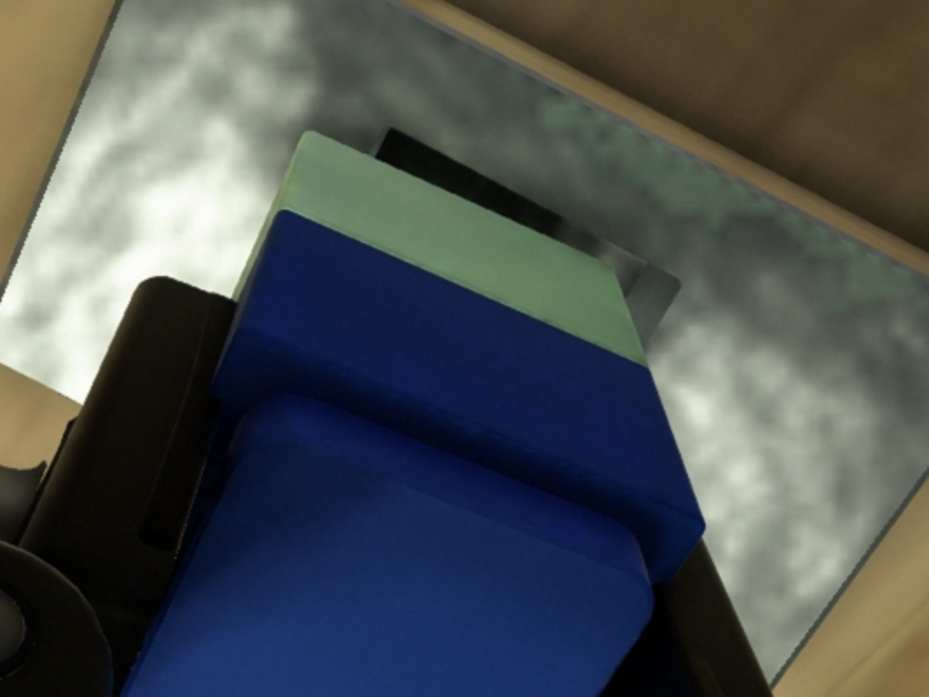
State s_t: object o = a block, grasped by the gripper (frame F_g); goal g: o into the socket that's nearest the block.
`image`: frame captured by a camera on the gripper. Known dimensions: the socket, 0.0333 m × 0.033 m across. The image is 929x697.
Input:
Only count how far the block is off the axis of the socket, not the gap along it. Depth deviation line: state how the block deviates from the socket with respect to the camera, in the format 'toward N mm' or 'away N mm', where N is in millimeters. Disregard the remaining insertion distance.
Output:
toward 1.2 mm
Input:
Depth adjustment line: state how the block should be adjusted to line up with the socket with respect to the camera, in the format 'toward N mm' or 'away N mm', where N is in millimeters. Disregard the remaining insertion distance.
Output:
away 1.2 mm
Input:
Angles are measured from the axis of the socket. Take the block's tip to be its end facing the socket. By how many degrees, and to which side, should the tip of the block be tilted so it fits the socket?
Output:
7.3° to the right
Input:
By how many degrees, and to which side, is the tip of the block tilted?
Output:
7.3° to the left
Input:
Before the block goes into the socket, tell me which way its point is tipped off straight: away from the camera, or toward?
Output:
Toward
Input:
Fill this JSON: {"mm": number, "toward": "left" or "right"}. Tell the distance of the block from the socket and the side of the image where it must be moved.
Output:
{"mm": 6.2, "toward": "right"}
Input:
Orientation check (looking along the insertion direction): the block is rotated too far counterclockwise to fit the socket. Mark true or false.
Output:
True
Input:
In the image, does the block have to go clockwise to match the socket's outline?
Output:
Yes.
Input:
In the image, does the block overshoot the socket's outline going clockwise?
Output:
No.
